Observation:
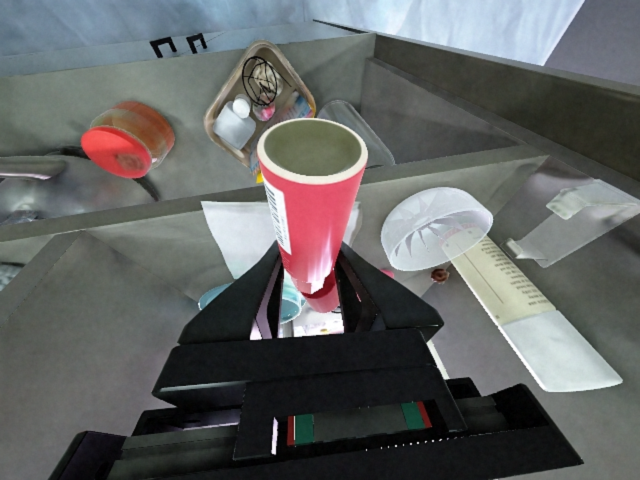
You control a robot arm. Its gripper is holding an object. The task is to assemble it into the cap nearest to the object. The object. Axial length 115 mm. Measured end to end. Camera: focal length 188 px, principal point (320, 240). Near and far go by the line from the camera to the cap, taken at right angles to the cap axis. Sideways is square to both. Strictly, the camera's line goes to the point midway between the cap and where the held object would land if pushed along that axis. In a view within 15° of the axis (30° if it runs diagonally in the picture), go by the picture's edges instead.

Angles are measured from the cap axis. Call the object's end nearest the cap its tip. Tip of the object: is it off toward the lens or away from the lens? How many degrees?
Away from the lens, 14°
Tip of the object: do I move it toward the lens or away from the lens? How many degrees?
Toward the lens, 14°
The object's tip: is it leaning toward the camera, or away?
away
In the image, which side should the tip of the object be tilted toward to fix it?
Right
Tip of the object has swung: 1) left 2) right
1
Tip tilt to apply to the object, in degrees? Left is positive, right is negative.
-11°
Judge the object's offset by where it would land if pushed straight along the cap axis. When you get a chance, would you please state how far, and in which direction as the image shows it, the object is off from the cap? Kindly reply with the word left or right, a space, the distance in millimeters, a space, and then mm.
left 5.1 mm
